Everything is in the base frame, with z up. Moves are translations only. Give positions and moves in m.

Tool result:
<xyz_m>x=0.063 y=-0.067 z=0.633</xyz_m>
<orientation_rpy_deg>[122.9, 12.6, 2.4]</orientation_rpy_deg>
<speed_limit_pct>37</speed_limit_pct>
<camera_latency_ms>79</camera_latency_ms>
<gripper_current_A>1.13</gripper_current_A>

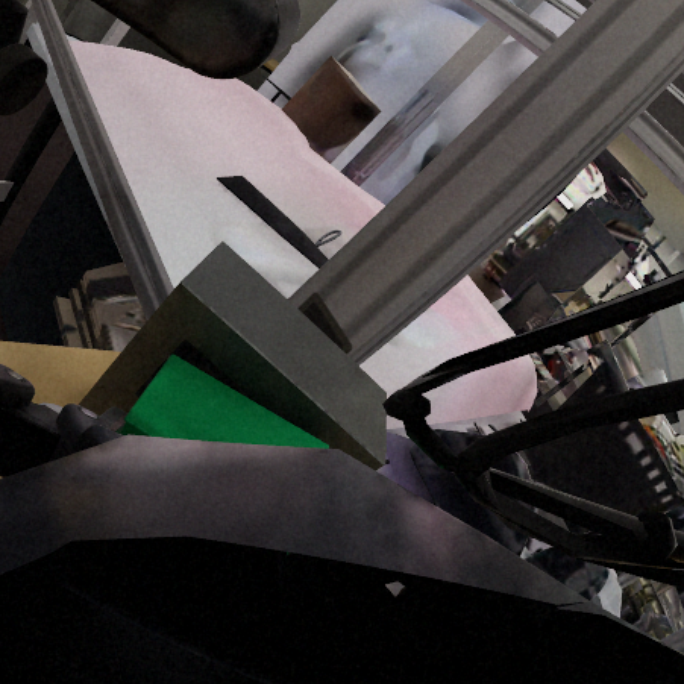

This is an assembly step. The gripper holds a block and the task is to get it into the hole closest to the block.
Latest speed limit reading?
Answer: 37%
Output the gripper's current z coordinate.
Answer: 0.633
